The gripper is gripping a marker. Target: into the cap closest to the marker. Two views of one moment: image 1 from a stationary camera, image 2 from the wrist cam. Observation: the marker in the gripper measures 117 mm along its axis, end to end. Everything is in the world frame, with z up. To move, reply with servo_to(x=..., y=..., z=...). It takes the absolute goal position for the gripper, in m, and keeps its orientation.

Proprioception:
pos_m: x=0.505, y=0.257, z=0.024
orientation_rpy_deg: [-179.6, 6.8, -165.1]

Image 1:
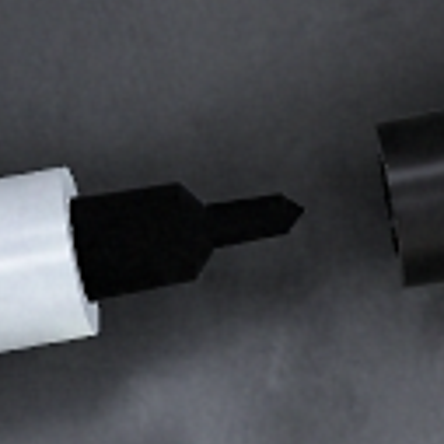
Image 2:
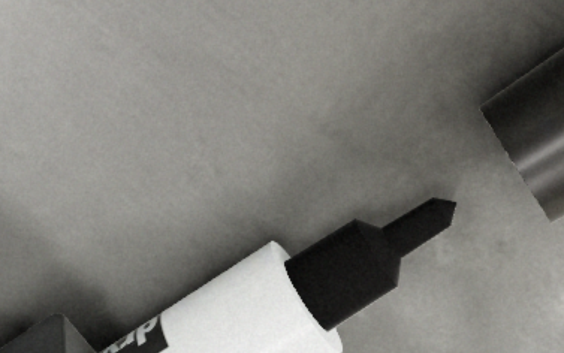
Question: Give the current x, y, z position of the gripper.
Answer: x=0.505, y=0.257, z=0.024

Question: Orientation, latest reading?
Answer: [-179.6, 6.8, -165.1]
